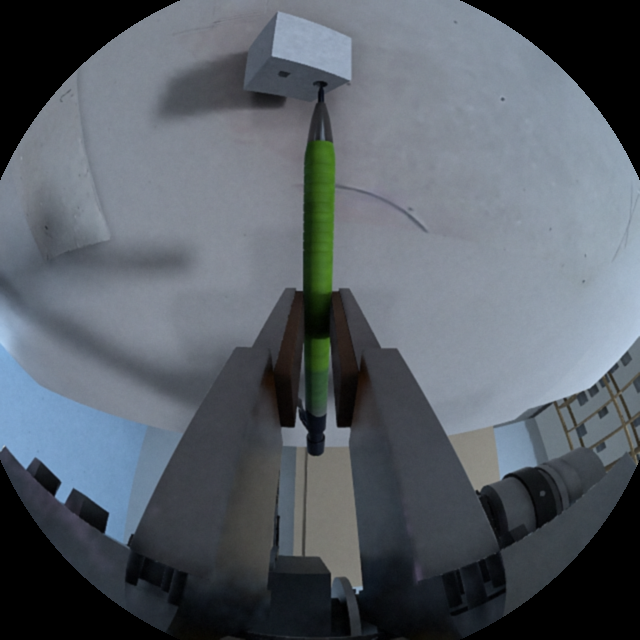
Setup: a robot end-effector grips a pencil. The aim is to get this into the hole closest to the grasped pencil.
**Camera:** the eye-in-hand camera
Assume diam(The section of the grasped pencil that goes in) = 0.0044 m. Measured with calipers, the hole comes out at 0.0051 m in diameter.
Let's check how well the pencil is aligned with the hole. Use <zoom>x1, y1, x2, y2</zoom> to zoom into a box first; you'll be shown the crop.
<zoom>290, 60, 390, 160</zoom>
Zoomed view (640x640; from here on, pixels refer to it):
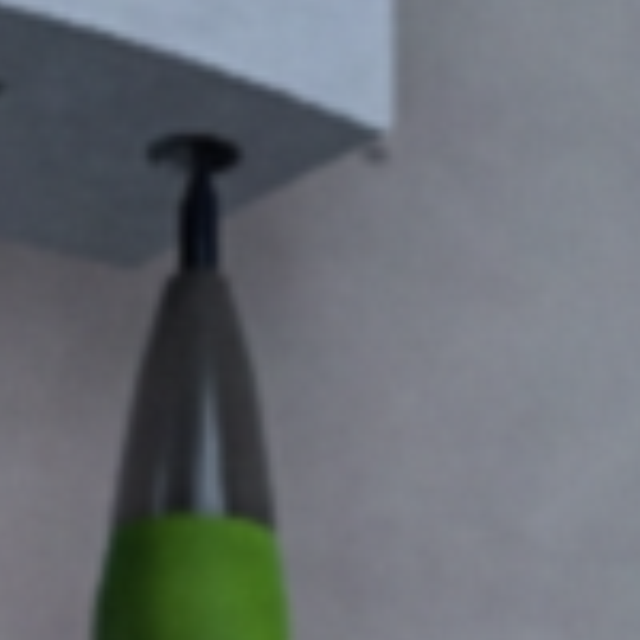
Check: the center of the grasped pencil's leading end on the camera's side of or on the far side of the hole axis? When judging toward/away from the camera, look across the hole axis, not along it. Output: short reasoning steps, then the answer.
Leading end at (201, 161), hole at (193, 154)
Gap along the axis ≈ 2.8 mm
Pushed straight in, it lands at (202, 121)
Its miss has a component of 34.0 px towards the camera
Scale that way ≈ 8.55 px/mm
Offset = 34.0 / 8.55 = 4.0 mm
Answer: camera's side
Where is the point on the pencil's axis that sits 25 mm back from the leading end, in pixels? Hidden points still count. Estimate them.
(189, 575)
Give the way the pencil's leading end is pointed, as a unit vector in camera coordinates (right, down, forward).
[0.02, -0.91, -0.41]
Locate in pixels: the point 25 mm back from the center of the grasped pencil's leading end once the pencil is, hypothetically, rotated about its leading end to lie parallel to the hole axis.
(186, 578)
